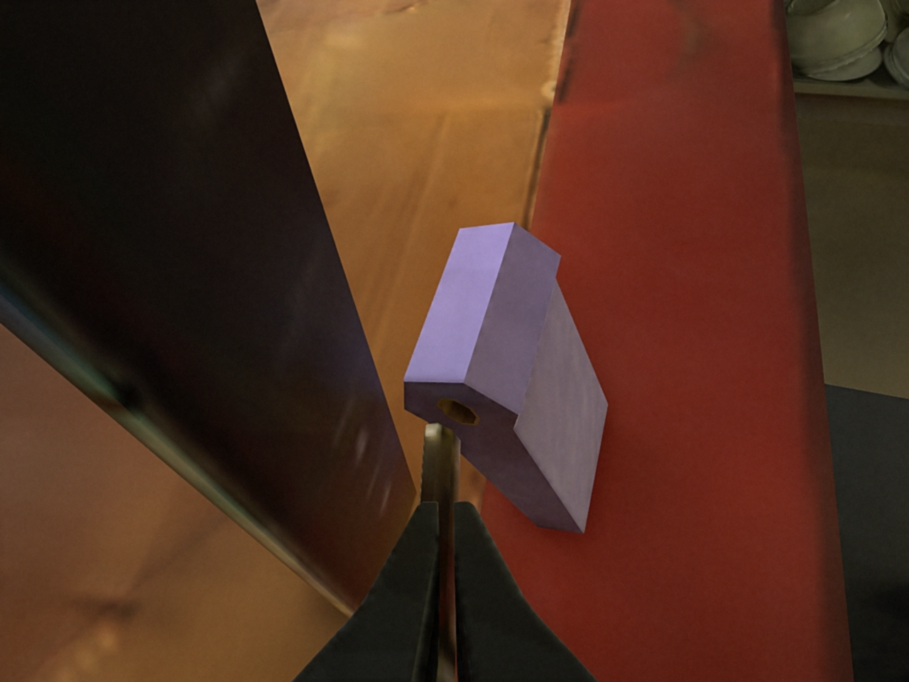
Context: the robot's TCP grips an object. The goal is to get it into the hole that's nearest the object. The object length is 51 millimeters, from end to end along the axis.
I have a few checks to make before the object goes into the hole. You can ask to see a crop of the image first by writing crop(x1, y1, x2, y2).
crop(330, 330, 530, 530)
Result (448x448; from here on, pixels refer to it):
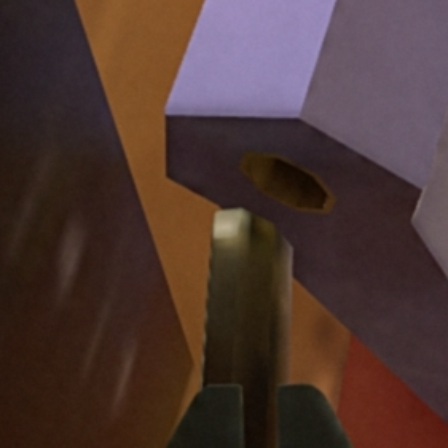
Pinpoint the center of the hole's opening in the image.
(287, 183)
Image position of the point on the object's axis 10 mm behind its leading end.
(247, 325)
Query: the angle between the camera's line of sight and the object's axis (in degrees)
52
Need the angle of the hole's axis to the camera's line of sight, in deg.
66
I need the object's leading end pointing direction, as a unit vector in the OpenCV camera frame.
[0.03, -0.69, 0.73]
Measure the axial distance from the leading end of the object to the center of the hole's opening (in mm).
6.0
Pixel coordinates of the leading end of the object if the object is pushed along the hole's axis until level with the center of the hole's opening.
(270, 177)
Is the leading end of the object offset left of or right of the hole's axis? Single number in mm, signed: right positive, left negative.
-1.7
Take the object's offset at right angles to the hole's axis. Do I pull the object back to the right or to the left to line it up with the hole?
right
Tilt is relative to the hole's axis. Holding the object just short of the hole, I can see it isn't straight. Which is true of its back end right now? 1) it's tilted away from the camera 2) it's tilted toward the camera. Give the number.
2
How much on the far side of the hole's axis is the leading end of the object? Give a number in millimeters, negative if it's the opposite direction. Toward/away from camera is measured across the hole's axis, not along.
-0.1
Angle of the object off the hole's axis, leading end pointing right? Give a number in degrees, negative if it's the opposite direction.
-12
